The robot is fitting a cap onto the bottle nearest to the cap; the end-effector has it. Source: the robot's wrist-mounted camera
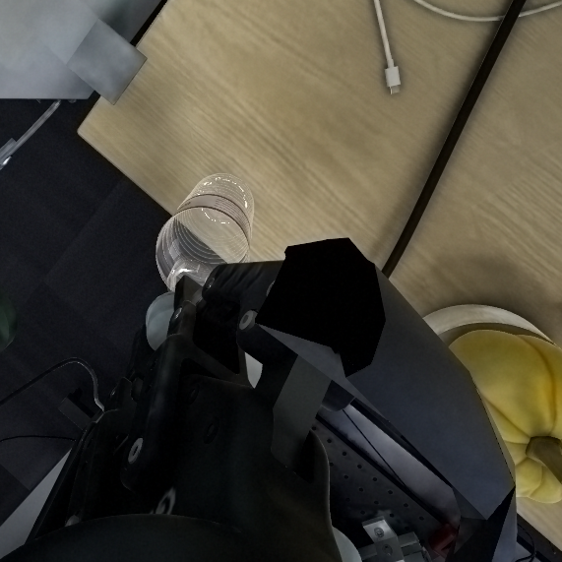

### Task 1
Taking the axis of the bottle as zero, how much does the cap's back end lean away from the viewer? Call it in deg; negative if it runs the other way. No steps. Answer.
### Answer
-6.9

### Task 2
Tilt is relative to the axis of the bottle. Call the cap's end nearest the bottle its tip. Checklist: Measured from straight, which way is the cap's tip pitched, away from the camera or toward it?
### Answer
The tip is pitched 6.9° away from the camera.

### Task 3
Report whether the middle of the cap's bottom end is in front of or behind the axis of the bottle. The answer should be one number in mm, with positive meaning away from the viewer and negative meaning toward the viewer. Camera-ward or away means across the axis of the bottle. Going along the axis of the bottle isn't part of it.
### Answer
0

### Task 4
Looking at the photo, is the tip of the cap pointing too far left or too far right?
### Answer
It's pointing too far left.

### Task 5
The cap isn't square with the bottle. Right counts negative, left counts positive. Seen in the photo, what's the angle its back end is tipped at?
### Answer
-10.4°
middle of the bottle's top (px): (188, 286)
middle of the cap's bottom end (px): (176, 319)
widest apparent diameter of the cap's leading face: 61 px
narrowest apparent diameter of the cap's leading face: 57 px
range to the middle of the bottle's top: 22.3 cm
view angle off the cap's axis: 29.1°
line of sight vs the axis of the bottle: 29.3°
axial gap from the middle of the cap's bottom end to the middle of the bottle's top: 33 mm
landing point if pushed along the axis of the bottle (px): (189, 287)
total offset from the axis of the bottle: 1 mm
